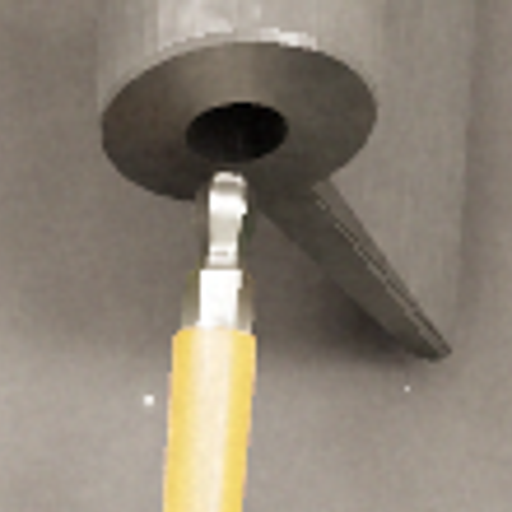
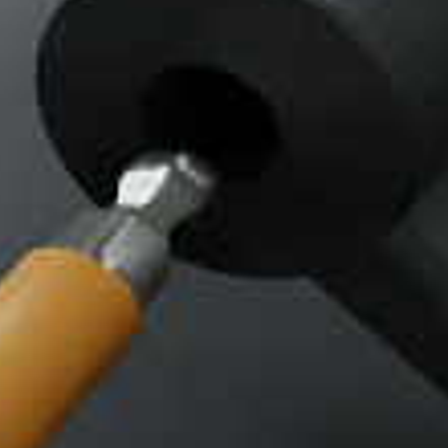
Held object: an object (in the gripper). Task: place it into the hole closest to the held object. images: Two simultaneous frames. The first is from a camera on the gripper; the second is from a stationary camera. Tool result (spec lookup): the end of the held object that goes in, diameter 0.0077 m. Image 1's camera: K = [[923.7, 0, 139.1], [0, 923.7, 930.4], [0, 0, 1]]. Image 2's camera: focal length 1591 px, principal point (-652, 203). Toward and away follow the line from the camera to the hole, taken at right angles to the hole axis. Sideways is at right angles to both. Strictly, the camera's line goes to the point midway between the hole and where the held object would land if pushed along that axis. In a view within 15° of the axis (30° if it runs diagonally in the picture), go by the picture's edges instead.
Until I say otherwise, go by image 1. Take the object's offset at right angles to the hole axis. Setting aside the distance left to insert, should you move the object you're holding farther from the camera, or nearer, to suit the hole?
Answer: Nearer
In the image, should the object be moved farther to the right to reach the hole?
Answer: Yes
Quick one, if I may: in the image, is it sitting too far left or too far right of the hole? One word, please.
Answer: left
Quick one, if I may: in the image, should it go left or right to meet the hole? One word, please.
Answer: right
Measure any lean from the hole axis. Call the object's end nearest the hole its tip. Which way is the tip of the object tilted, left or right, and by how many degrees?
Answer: Right, 4.8 degrees
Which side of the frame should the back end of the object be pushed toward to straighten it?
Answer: Right
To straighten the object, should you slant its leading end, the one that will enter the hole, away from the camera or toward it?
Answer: away
